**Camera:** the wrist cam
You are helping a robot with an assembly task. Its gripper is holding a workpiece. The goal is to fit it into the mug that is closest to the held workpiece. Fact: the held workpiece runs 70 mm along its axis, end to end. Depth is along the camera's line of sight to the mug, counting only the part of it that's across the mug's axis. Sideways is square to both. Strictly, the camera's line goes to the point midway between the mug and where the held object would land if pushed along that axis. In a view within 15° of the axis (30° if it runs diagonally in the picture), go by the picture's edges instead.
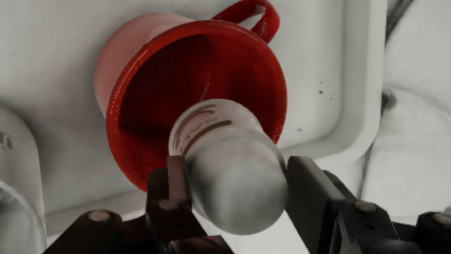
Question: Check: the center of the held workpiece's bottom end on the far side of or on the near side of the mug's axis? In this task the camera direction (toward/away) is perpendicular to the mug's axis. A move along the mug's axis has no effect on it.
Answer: Far side
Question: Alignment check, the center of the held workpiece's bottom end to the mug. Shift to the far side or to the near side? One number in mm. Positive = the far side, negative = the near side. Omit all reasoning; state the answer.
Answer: -10.5
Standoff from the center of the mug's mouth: 7.7 mm
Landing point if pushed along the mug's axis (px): (209, 140)
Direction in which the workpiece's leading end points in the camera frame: [-0.01, -0.27, 0.96]
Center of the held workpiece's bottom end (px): (216, 146)
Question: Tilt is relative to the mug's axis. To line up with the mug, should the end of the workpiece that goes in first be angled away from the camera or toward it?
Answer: toward
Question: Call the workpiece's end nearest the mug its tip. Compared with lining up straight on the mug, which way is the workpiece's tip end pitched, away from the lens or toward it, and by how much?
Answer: Away from the lens, 17°
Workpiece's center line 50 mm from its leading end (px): (235, 179)
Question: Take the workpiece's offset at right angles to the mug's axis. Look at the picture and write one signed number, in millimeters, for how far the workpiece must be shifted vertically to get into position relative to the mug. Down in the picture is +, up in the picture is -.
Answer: -4.4 mm
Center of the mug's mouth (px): (202, 120)
